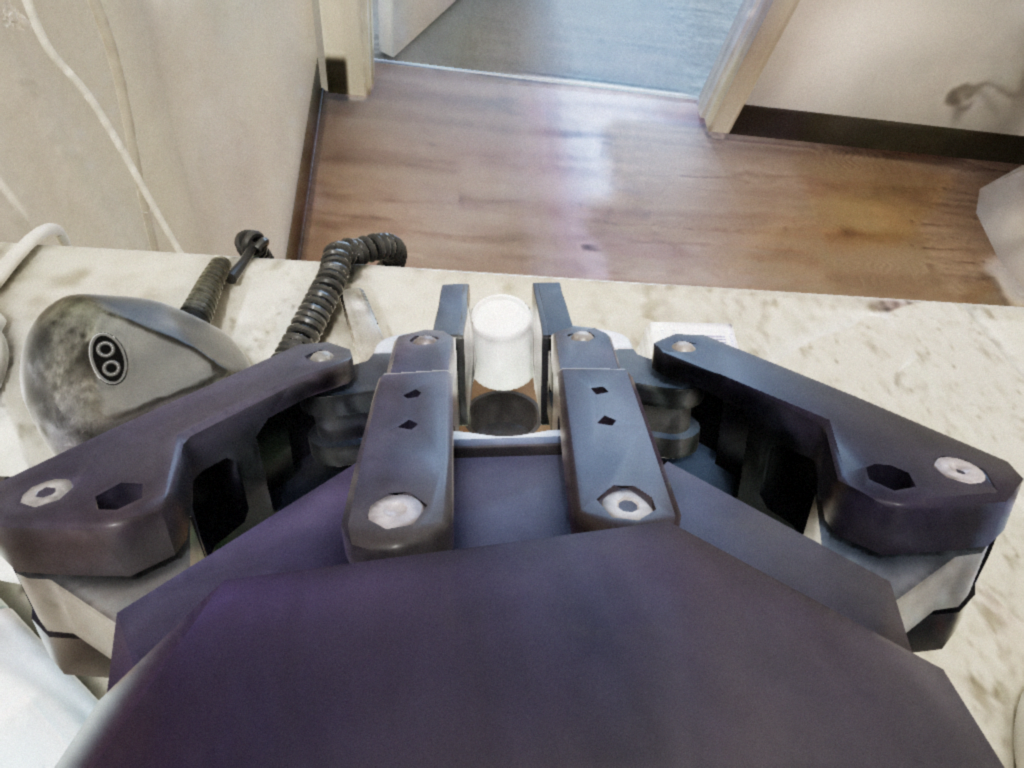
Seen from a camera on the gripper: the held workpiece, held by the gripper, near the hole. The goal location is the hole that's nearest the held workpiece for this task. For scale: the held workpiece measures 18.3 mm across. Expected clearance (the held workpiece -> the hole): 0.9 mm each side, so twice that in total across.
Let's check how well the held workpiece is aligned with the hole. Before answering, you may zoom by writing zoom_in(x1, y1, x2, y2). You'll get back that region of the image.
zoom_in(350, 230, 610, 490)
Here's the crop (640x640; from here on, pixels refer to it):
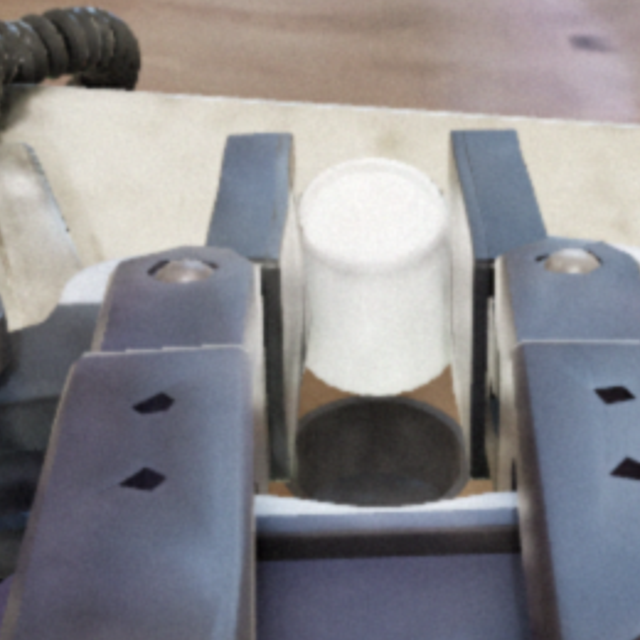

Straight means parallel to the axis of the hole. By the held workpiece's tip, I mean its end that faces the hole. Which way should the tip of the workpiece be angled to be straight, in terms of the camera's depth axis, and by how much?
Toward the camera, 15.0°

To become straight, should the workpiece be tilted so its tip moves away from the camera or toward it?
It should be tilted so its tip moves toward the camera.

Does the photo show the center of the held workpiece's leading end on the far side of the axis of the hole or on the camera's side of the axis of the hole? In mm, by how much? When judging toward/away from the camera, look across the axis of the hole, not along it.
Far side, 0.2 mm

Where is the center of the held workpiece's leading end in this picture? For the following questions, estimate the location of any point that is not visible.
(376, 331)

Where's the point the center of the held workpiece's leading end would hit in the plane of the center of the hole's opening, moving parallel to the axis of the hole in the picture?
(378, 455)

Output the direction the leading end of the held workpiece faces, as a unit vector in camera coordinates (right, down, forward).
[0.01, 0.58, 0.81]

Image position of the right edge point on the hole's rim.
(463, 454)

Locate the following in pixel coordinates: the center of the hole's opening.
(375, 456)

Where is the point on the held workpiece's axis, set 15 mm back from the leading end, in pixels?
(373, 240)

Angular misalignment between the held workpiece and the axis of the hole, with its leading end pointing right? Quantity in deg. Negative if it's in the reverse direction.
0.2

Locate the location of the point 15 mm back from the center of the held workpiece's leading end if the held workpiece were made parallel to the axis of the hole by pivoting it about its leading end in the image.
(373, 214)
